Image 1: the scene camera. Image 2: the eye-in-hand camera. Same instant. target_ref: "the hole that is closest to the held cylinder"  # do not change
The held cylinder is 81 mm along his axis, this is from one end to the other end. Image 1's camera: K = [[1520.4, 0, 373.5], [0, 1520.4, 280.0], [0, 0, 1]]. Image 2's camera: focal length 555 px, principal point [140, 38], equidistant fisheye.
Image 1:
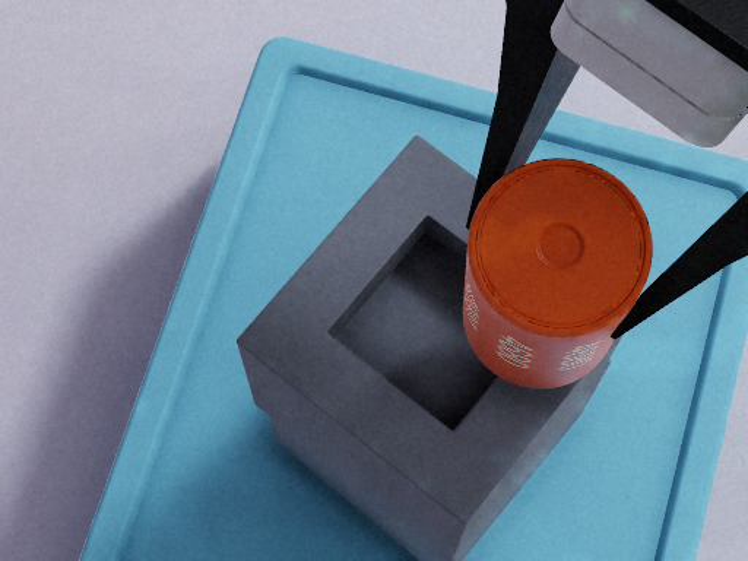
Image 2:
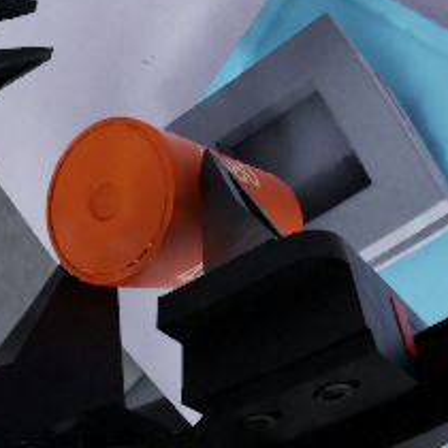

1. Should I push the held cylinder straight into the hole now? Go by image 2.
No. Swing the held cylinder's back end 4° toward the bottom of the picture and 4° toward the viewer, pivoting on its leading end. Move the held cylinder 28.7 mm toward the top of the picture and 7.1 mm toward the viewer. Then slide it straight in.
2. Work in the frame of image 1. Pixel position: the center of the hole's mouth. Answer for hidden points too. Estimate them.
[440, 320]
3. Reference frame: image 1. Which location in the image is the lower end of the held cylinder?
[539, 313]
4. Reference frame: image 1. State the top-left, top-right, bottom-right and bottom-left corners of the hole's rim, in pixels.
[427, 213], [553, 308], [453, 432], [325, 332]
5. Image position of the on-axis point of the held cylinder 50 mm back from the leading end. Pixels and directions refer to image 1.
[551, 274]
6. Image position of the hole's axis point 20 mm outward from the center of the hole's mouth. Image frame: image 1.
[443, 300]
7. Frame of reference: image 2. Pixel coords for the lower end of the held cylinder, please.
[246, 230]
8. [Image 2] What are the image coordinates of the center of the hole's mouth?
[288, 162]
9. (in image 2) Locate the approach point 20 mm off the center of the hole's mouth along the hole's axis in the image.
[269, 155]
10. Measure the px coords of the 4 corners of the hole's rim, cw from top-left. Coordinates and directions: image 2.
[213, 142], [310, 76], [373, 183], [263, 248]
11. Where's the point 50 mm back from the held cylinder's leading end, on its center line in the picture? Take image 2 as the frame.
[170, 214]
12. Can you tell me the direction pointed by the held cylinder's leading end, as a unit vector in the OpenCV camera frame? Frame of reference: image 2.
[0.62, 0.37, 0.69]
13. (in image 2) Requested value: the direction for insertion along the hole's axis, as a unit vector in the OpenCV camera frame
[0.57, 0.31, 0.76]
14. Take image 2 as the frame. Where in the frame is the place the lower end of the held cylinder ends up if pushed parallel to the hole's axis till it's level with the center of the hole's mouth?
[258, 230]
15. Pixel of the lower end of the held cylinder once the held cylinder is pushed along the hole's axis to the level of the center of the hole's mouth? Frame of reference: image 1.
[535, 324]
